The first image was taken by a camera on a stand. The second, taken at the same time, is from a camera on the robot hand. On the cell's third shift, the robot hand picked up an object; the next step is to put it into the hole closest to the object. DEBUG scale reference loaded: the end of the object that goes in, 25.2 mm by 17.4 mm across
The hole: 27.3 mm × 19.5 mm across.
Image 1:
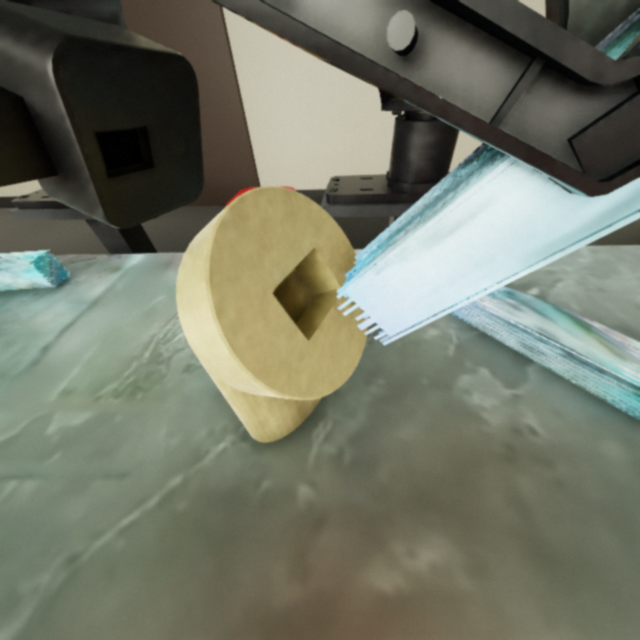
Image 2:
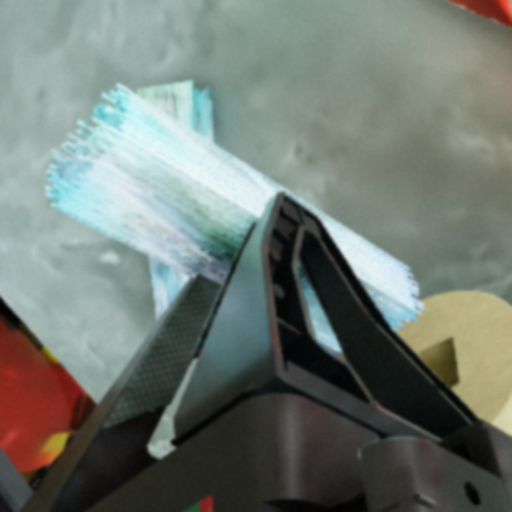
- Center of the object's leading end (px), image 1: (366,296)
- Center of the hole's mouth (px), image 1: (312,291)
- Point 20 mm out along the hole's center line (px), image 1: (363,276)
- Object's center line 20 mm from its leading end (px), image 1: (431,250)
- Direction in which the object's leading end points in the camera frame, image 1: [-0.59, 0.45, 0.67]
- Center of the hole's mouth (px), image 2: (415,378)
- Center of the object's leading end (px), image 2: (386,317)
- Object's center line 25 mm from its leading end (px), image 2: (324,281)
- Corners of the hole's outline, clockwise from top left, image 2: (375,373), (452,335), (460,383), (376,421)
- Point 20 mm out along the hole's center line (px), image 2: (375,332)
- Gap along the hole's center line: 19.8 mm
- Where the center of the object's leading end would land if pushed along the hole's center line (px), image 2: (424,362)
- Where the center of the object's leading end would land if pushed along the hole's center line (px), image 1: (314,308)
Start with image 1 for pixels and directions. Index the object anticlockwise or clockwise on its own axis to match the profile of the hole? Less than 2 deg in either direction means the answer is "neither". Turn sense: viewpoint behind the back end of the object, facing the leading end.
neither
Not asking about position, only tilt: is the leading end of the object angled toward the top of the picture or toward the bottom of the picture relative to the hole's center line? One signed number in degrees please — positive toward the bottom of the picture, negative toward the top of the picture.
19
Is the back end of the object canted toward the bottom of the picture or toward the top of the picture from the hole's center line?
Up
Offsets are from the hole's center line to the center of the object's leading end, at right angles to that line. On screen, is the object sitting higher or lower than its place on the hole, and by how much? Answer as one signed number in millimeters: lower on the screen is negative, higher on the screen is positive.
-5.6 mm
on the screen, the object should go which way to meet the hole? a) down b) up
b
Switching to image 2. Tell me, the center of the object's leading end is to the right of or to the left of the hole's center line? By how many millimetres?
Right, 5.1 mm
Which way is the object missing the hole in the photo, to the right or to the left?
It's missing it to the right.
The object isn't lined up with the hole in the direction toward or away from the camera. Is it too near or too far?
Too far
